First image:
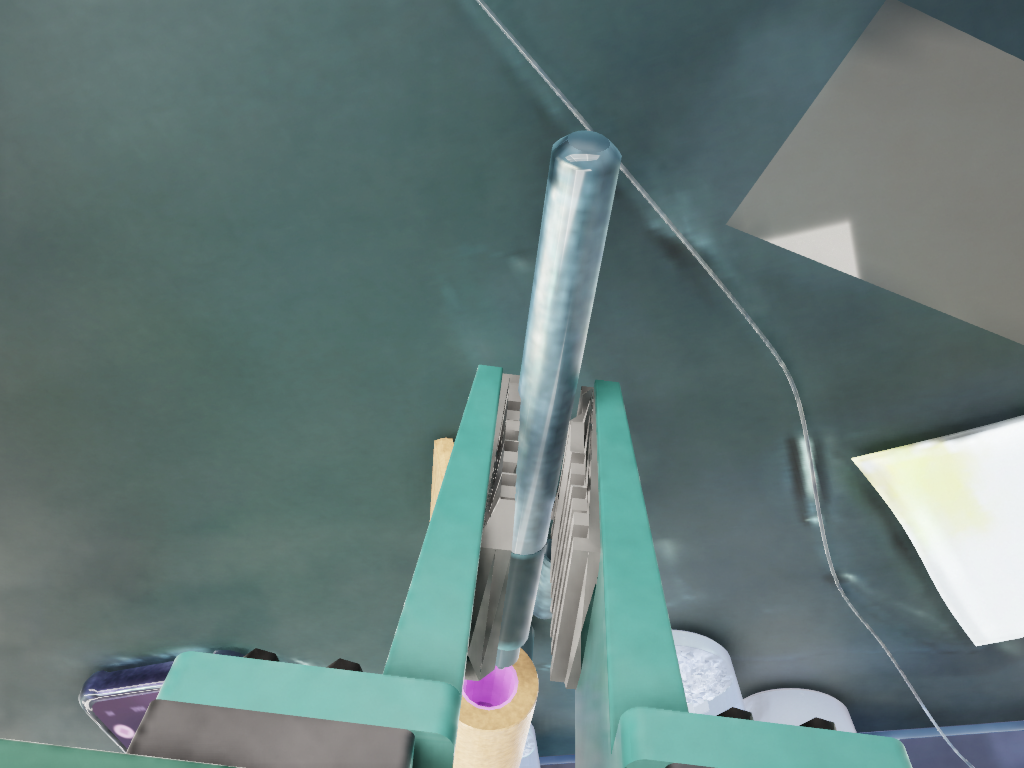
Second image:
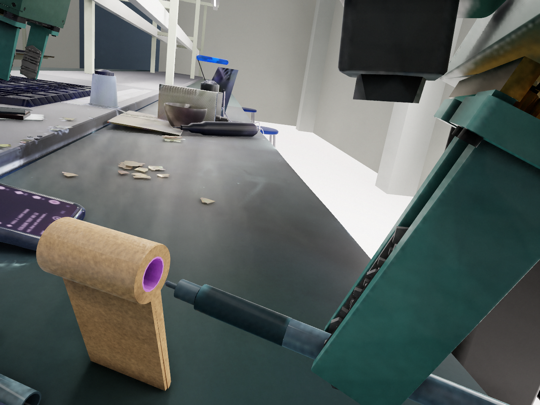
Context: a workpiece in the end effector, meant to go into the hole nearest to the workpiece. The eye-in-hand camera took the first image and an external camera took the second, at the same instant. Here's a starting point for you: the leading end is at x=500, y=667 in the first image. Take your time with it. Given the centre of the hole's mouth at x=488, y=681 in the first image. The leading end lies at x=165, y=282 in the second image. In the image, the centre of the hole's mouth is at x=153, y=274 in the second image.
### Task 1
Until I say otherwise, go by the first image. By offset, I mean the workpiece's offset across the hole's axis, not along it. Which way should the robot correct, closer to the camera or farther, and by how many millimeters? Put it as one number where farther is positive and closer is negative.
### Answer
-0.6 mm
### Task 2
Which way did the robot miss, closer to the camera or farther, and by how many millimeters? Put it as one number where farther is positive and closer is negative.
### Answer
+0.6 mm
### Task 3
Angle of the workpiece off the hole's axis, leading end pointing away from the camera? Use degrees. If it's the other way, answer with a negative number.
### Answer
-5
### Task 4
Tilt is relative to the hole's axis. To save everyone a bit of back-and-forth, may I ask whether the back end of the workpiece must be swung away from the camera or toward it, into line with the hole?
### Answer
Toward
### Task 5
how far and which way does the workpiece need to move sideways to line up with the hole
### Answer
2.0 mm left
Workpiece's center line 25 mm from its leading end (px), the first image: x=512, y=599
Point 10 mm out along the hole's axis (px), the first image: x=492, y=660
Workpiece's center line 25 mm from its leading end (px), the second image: x=229, y=308
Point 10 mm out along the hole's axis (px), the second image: x=177, y=281
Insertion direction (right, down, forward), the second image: [-0.94, -0.22, 0.26]
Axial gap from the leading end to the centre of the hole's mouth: 6.3 mm
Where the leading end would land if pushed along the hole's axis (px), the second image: x=149, y=277
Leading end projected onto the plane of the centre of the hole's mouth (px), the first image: x=498, y=680
